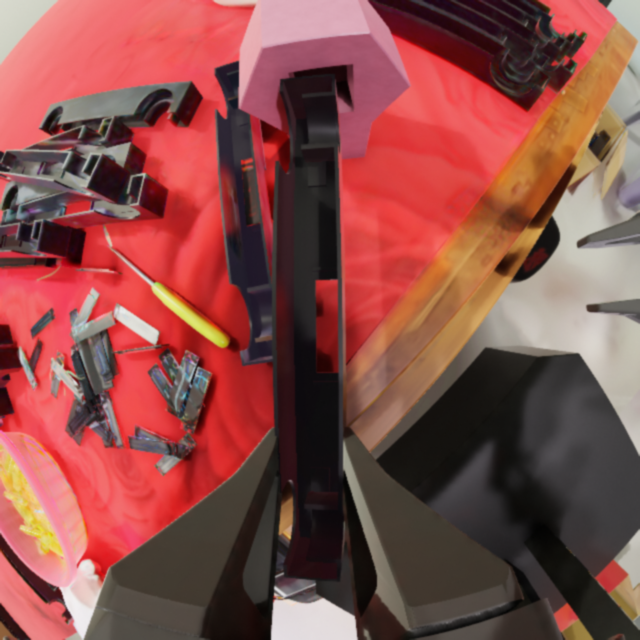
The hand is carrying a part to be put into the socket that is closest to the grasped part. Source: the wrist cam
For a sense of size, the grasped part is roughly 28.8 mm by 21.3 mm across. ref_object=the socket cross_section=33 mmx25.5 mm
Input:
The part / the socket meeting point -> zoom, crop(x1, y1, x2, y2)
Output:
crop(210, 20, 500, 310)
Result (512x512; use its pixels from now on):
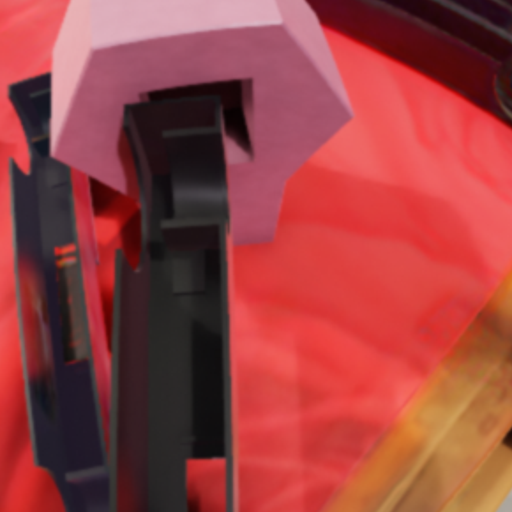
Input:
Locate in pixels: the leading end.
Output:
[180, 137]
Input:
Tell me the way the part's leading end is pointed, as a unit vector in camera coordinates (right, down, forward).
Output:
[-0.01, -1.00, 0.03]
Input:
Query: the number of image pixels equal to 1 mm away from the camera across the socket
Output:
2.5
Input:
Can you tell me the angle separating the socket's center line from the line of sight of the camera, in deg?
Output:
48.2
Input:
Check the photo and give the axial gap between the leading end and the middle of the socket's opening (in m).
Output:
0.003
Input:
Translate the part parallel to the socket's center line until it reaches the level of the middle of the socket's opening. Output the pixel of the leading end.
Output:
[179, 130]
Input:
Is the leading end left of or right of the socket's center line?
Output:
left
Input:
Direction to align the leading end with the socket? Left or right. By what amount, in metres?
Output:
0.005 m right
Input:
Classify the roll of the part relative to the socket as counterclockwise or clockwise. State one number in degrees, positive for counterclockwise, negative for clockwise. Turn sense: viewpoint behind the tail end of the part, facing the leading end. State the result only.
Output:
0.9
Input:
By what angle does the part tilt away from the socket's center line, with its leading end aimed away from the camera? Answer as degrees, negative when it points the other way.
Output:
1.2
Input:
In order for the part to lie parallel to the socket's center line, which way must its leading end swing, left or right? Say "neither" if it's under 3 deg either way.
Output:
left
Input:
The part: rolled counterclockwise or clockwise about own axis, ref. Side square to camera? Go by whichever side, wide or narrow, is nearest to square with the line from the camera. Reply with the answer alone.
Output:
counterclockwise
